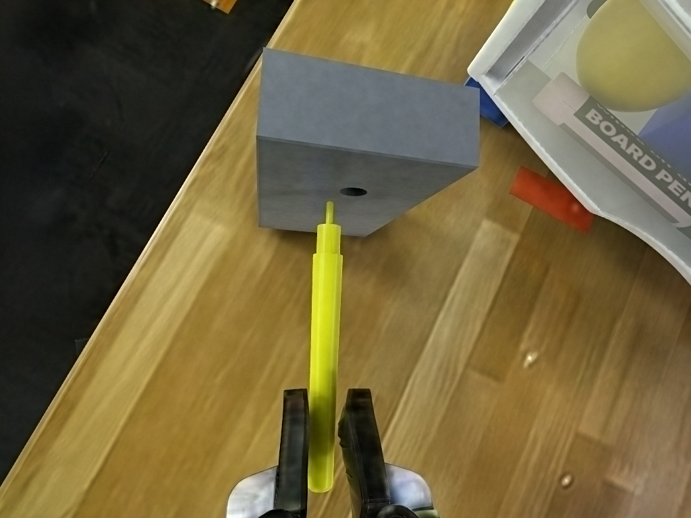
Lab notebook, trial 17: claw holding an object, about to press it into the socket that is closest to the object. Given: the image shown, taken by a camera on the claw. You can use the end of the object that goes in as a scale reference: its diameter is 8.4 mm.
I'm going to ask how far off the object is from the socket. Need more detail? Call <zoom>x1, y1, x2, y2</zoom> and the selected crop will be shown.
<zoom>250, 180, 380, 310</zoom>
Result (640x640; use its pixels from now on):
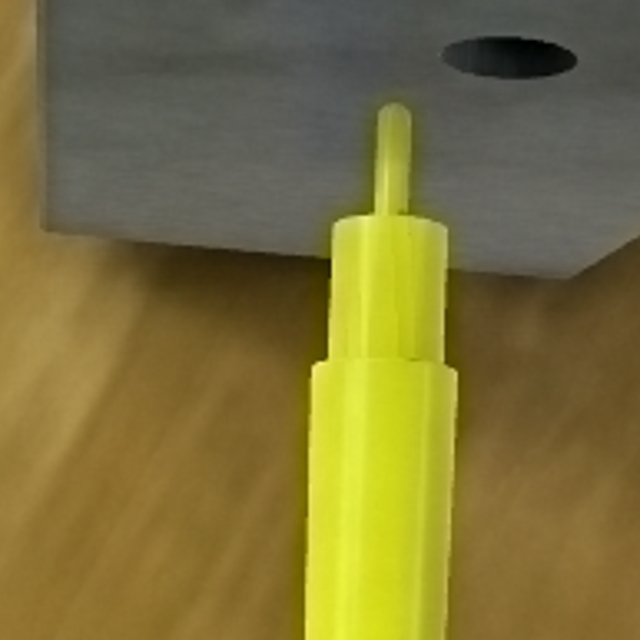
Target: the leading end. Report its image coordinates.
[394, 103]
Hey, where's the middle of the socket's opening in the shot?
[508, 58]
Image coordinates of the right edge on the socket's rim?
[578, 62]
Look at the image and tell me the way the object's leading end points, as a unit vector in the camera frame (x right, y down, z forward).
[0.03, -0.99, 0.15]
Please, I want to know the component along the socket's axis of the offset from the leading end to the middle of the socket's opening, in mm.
5
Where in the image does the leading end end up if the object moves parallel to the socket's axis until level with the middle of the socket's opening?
[398, 43]
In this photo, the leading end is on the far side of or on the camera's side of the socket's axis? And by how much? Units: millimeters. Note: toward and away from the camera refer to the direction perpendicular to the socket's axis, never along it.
2 mm to the camera's side
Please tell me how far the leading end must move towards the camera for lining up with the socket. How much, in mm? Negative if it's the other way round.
-2
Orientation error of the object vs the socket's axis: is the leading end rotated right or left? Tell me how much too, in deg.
1 degree left
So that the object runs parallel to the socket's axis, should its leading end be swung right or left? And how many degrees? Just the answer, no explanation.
1 degree right
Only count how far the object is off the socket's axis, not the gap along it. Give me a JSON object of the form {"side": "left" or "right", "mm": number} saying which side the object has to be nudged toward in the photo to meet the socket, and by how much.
{"side": "right", "mm": 8}
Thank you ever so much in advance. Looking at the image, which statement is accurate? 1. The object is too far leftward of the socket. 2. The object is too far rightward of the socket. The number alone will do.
1
